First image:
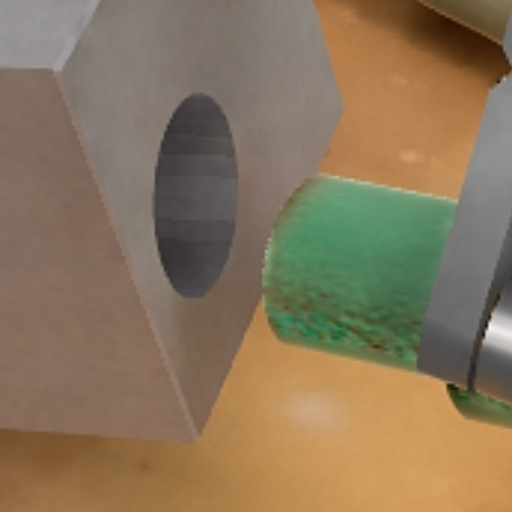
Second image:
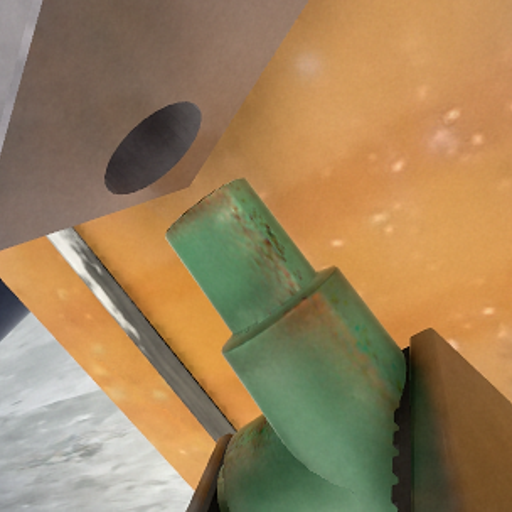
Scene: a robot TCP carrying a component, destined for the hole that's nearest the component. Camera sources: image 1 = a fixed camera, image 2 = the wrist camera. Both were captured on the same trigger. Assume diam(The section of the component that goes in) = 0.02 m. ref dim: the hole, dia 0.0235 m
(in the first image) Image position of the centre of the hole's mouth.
(197, 196)
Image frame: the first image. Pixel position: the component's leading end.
(304, 259)
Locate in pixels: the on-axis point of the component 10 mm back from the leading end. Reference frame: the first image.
(382, 275)
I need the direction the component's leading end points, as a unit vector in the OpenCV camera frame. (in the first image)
[-0.93, -0.19, 0.32]
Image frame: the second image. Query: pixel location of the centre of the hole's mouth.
(155, 150)
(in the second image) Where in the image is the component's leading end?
(205, 207)
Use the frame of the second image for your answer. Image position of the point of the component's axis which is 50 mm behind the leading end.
(365, 425)
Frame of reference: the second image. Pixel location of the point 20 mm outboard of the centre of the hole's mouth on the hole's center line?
(224, 224)
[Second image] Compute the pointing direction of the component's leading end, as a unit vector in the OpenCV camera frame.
[-0.59, -0.79, 0.16]
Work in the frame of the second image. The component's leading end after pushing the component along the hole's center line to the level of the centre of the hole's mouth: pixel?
(163, 162)
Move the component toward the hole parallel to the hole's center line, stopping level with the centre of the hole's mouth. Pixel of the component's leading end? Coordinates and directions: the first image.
(196, 253)
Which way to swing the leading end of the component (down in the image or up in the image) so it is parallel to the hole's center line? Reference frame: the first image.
down
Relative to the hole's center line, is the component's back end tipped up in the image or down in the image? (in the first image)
down
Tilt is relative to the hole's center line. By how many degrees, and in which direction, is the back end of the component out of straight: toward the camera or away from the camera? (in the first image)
6°, toward the camera
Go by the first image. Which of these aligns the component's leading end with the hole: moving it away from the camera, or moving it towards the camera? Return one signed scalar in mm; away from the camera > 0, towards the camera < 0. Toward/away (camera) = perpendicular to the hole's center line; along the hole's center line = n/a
0
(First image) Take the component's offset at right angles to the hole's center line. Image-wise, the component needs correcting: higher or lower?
Higher
